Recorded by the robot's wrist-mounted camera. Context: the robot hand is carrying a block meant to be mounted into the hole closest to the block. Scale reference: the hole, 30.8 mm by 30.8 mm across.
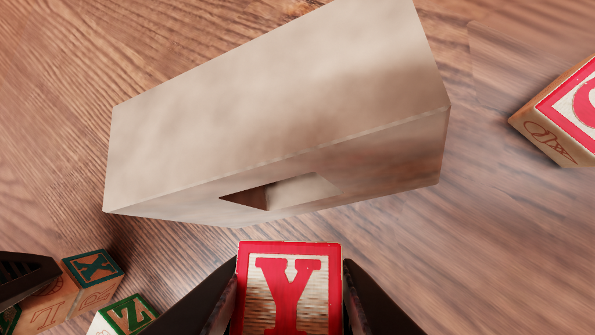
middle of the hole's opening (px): [286, 195]
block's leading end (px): [295, 244]
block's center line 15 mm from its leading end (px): [293, 293]
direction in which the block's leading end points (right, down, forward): [0.04, -0.94, 0.33]
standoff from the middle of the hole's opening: 14.5 mm
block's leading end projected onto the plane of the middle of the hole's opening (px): [290, 201]
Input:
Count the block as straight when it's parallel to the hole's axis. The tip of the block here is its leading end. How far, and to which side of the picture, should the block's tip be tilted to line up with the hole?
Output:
10° to the left
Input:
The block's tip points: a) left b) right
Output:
b
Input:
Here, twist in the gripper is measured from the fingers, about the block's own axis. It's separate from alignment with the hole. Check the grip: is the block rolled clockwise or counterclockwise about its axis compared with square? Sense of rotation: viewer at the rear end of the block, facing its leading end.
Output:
counterclockwise
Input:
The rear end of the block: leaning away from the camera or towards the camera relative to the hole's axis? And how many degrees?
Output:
1° away
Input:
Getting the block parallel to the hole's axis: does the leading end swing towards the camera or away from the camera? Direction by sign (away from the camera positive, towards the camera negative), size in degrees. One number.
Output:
+1
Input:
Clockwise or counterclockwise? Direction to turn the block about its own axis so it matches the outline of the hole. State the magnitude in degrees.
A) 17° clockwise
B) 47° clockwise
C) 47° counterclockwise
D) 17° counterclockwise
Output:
D
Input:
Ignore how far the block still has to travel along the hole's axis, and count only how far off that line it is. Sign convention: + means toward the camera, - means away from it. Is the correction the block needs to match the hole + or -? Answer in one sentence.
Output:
The correction is +.
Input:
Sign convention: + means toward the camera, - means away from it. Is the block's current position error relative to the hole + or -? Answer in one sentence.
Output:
The error is -.
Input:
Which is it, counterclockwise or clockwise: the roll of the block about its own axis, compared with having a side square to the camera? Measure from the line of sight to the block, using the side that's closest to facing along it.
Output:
counterclockwise
